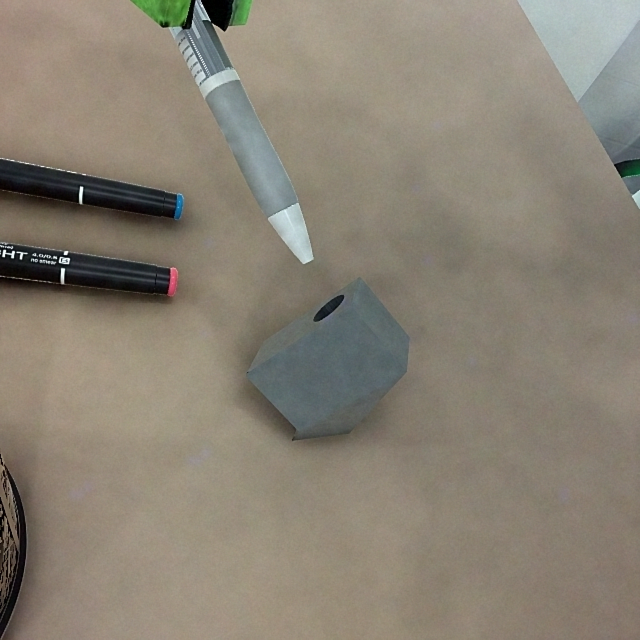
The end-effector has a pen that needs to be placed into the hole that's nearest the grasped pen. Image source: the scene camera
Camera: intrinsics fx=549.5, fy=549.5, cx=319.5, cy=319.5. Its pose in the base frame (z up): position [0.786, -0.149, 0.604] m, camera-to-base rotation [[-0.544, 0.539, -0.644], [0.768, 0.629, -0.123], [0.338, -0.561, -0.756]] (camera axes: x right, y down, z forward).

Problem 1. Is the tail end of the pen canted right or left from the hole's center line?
right
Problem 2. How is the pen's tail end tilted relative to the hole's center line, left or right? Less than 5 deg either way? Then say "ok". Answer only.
right
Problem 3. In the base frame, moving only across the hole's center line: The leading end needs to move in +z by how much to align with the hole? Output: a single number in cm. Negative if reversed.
-0.17
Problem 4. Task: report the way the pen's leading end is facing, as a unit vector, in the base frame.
[0.13, 0.88, -0.46]
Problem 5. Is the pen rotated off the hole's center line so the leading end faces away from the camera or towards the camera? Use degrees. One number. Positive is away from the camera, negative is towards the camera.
-7
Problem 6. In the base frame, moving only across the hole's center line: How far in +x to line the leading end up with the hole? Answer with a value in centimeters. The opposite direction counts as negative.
0.40
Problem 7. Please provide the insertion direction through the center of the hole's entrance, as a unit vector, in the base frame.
[-0.12, 0.91, -0.40]
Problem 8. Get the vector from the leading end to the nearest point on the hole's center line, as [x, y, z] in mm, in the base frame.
[4.0, -0.2, -1.7]
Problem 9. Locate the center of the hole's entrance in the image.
(328, 308)
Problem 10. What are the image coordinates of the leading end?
(308, 261)
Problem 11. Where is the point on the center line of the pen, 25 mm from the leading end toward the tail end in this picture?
(267, 179)
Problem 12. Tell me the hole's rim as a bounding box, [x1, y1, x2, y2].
[313, 294, 344, 322]
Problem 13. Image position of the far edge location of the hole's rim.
(325, 304)
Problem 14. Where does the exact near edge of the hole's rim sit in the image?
(332, 312)
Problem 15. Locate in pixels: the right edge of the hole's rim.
(344, 295)
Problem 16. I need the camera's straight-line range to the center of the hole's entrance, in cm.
15.6 cm
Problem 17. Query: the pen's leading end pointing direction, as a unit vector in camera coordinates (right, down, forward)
[0.45, 0.88, 0.16]
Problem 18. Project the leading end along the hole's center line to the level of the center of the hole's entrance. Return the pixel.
(338, 297)
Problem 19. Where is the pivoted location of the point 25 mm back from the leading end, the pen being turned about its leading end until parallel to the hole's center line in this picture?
(248, 190)
